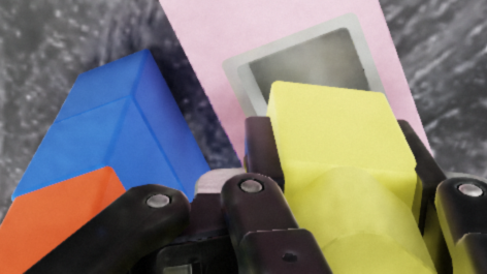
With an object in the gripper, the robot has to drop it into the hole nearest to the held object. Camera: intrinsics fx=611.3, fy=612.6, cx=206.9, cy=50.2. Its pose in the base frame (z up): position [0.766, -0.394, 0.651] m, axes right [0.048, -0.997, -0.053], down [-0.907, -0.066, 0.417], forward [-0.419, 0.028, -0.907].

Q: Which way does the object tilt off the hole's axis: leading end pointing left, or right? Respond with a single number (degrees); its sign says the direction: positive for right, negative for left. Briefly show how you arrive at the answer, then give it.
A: Leading end at (318, 134)
50 mm back along its center line: (351, 264)
If it were straight, that would be at (345, 263)
The difference has a component of 6.2 px right
At about 4.8 px/mm, that's 6.2 / 4.8 = 1.3 mm
Its rear end leans asin(1.3 / 50) = 1° that way, so its leading end points left
So: -1

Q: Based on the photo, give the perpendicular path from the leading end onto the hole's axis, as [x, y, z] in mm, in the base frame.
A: [3.4, 1.0, 0.0]

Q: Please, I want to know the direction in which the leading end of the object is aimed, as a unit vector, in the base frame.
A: [0.01, 0.03, -1.00]

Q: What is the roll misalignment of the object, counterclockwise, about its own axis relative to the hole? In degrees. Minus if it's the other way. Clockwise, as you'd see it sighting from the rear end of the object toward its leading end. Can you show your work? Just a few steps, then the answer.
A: Across its leading end, its midline runs from (263, 128) to (373, 140)
Matched to the hole, that would run from (266, 152) to (371, 115)
So it's rolled about 31° clockwise
So: -31

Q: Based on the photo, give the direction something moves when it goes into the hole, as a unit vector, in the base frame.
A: [0.00, 0.00, -1.00]

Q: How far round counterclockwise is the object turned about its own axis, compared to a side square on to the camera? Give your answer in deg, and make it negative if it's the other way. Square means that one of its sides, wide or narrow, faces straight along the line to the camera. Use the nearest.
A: -23

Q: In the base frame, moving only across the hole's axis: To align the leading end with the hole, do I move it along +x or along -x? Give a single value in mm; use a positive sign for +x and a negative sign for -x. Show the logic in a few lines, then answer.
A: Move right ≈ 0.0 mm, along [0.29, -0.96, 0.00]
Move farther from the camera ≈ -3.5 mm, along [-0.96, -0.29, 0.00]
x: 0.0 × 0.29 + -3.5 × -0.96 = 3.4 mm
So: 3.4

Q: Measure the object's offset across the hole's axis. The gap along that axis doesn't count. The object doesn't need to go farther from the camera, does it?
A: No, it doesn't.

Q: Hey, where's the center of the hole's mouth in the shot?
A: (310, 95)

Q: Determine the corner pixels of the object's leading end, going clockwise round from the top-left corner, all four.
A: (272, 79), (386, 92), (360, 185), (255, 173)

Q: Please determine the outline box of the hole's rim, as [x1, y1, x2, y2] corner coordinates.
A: [234, 25, 384, 158]

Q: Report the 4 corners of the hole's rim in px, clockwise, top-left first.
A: (234, 67), (347, 25), (384, 122), (277, 158)

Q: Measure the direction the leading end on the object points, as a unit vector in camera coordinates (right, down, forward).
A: [0.02, -0.43, 0.90]

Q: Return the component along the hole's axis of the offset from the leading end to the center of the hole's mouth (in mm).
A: 17.0 mm

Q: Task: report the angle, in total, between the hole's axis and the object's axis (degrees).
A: 2 degrees
